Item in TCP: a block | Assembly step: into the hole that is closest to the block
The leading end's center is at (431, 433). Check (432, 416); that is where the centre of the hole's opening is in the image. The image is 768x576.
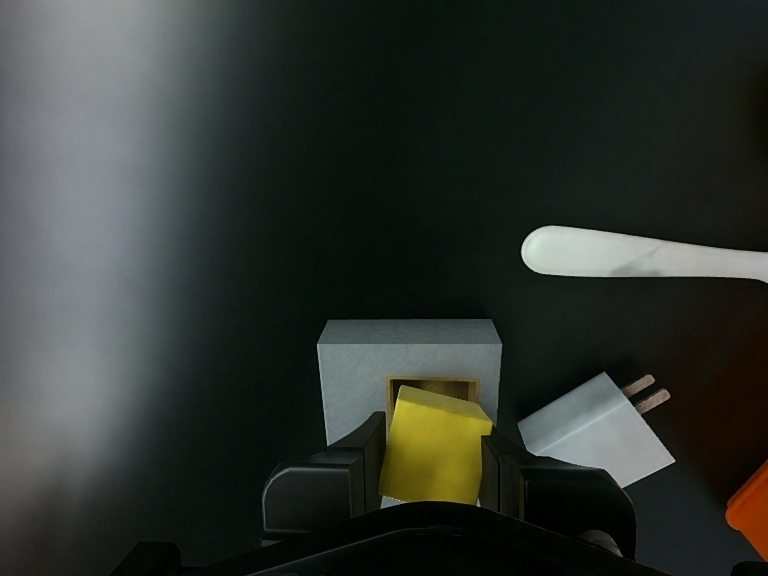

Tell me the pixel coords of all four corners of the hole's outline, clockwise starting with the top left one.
(389, 379), (476, 379), (473, 451), (391, 450)

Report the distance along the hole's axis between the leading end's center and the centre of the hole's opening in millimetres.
11.6 mm

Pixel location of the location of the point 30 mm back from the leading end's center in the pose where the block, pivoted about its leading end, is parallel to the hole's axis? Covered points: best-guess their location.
(435, 489)

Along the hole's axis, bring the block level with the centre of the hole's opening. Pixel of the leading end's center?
(430, 416)

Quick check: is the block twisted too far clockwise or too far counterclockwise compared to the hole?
clockwise

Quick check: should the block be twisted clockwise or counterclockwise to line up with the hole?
counterclockwise

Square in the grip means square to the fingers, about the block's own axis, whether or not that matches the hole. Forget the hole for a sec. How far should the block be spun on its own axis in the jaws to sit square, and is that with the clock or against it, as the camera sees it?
13 degrees against the clock

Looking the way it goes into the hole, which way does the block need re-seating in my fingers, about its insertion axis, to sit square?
Counterclockwise

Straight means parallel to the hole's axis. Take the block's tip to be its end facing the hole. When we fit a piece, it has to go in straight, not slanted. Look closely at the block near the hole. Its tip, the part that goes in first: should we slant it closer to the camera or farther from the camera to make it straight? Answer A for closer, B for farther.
A

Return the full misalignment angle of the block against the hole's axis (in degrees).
25°
